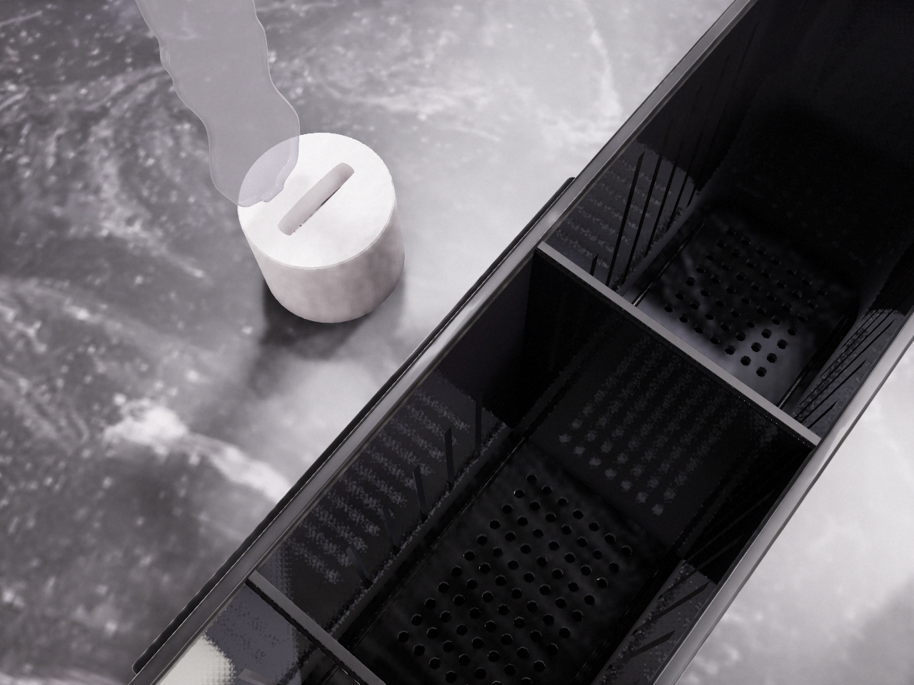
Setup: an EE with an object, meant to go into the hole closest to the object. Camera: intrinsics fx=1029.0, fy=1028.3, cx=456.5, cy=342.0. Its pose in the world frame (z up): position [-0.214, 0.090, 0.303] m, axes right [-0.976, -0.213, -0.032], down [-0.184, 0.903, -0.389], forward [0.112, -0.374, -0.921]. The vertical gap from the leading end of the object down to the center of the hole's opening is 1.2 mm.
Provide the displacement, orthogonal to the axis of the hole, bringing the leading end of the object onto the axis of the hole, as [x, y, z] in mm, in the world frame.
[-10.7, -2.3, 0.0]
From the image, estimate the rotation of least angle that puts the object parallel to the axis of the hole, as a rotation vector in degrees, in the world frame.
[-9, -7, 0]
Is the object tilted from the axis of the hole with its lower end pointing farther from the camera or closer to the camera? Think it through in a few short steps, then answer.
Lower end at (273, 196)
50 mm back along its center line: (213, 47)
If it were straight, that would be at (228, 76)
The difference has a component of 35.4 px farther from the camera
At about 3.64 px/mm, that's 35.4 / 3.64 = 9.7 mm
Its tail end leans asin(9.7 / 50) = 11° that way, so its lower end points closer to the camera
So: Closer
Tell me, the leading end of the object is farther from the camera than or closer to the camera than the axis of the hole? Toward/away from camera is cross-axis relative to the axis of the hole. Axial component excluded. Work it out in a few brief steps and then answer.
Lower end at (273, 196), hole at (315, 198)
Gap along the axis ≈ 1.2 mm
Pushed straight in, it lands at (274, 198)
Its miss has a component of 12.0 px farther from the camera
Scale that way ≈ 3.25 px/mm
Offset = 12.0 / 3.25 = 3.7 mm
So: Farther
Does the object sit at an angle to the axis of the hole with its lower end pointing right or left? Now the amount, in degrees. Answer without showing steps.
Right, 1 degree
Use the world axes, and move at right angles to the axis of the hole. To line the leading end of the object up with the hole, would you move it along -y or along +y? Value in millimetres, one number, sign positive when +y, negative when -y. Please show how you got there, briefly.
Move right ≈ 10.3 mm, along [-0.85, -0.53, 0.00]
Move farther from the camera ≈ -3.7 mm, along [0.53, -0.85, 0.00]
y: 10.3 × -0.53 + -3.7 × -0.85 = -2.3 mm
So: -2.3
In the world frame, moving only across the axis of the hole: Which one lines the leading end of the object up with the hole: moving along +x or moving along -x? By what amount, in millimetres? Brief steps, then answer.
Move right ≈ 10.3 mm, along [-0.85, -0.53, 0.00]
Move farther from the camera ≈ -3.7 mm, along [0.53, -0.85, 0.00]
x: 10.3 × -0.85 + -3.7 × 0.53 = -10.7 mm
So: -x, 10.7 mm
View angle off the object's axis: 44 degrees
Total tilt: 11 degrees
